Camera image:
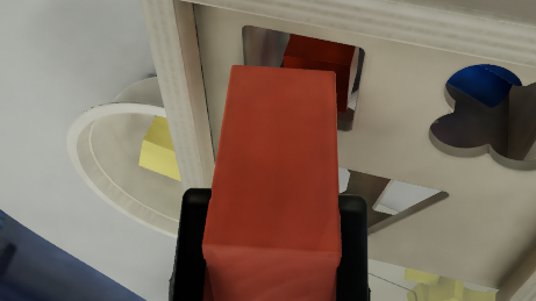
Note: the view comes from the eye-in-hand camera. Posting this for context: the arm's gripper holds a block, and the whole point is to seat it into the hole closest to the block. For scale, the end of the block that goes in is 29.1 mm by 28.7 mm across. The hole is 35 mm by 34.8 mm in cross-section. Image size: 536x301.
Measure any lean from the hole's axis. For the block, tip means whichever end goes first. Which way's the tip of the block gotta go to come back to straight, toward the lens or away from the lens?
Toward

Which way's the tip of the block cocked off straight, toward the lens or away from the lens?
Away

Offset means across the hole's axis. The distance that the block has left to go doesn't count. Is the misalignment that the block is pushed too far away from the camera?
Yes

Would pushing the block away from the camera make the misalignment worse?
Yes

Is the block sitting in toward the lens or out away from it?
out

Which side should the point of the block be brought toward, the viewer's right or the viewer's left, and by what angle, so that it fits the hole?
The viewer's right, 11°

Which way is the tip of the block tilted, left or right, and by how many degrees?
Left, 11 degrees

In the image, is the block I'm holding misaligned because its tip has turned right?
No

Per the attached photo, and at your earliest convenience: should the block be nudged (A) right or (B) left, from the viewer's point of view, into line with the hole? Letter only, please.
A

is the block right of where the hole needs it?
no

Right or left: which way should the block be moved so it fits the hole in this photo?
right
